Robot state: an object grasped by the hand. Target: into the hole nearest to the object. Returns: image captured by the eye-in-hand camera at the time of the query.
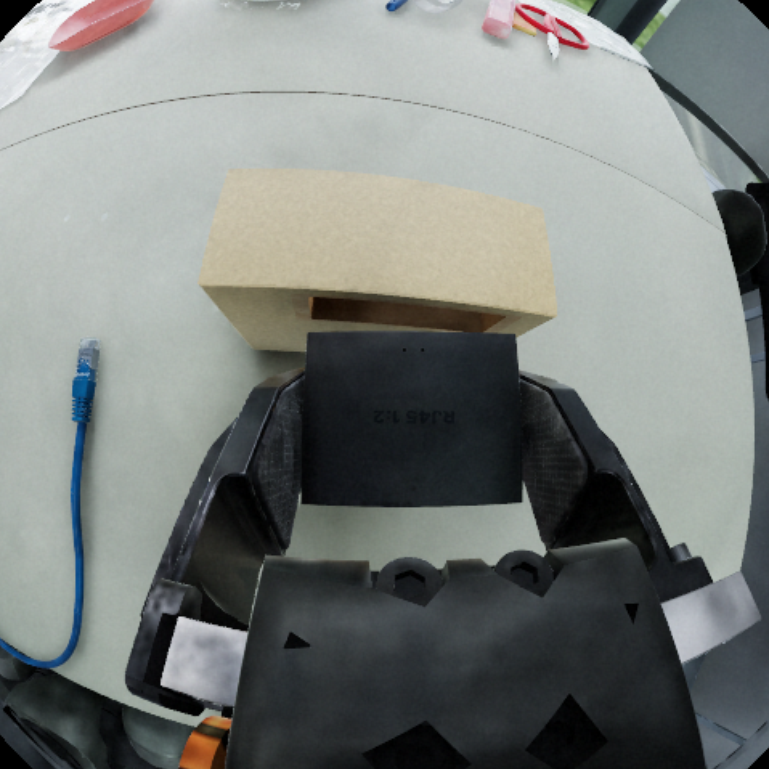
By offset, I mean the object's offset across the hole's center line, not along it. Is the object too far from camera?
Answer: No
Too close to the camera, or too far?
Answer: Too close.
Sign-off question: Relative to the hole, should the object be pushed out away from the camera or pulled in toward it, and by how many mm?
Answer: Out away from the camera, 2.7 mm
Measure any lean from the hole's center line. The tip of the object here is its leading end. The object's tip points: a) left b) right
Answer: a
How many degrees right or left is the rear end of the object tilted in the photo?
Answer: 2° right.
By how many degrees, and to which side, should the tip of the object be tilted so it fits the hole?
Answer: 2° to the right
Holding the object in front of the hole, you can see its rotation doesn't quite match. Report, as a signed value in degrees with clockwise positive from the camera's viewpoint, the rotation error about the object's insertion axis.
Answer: -10 degrees
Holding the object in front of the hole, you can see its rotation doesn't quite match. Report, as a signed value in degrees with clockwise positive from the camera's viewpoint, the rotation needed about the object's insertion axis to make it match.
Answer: +10 degrees
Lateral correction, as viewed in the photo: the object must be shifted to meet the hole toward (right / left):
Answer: Left
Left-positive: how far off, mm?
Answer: -1.7 mm
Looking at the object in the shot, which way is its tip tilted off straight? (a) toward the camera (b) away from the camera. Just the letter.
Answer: b
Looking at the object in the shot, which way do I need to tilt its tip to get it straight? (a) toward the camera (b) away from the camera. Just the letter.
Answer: a
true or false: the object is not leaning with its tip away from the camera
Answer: false
